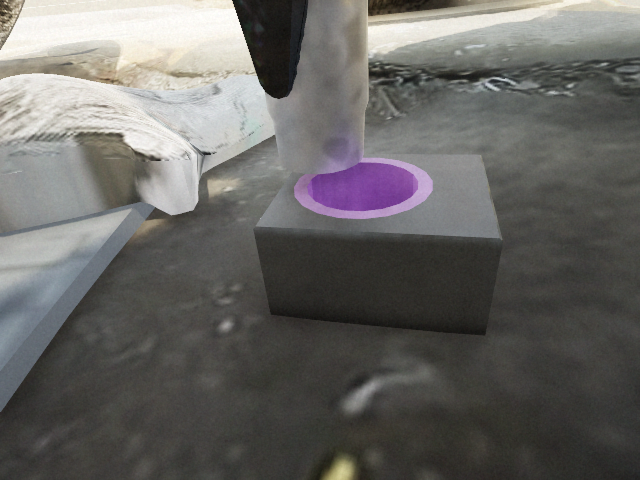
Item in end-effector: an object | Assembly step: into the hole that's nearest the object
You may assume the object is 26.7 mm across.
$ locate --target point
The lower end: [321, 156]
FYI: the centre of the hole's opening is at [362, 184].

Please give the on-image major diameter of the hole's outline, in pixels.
111 px

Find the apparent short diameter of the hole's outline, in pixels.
48 px

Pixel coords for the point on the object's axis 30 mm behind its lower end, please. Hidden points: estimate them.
[312, 41]

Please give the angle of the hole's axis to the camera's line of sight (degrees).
64 degrees

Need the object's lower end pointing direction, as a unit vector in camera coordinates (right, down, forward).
[0.07, 0.83, 0.56]

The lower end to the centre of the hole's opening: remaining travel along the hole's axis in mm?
6.8 mm

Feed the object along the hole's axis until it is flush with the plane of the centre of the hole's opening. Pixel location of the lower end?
[323, 178]

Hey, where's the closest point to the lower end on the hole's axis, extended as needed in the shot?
[361, 161]

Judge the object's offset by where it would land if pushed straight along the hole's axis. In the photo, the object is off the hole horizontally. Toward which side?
The left side

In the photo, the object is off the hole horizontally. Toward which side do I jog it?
The right side

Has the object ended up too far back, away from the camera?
Yes

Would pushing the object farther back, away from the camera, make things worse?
Yes

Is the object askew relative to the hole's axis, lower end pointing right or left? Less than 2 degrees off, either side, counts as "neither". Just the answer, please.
neither
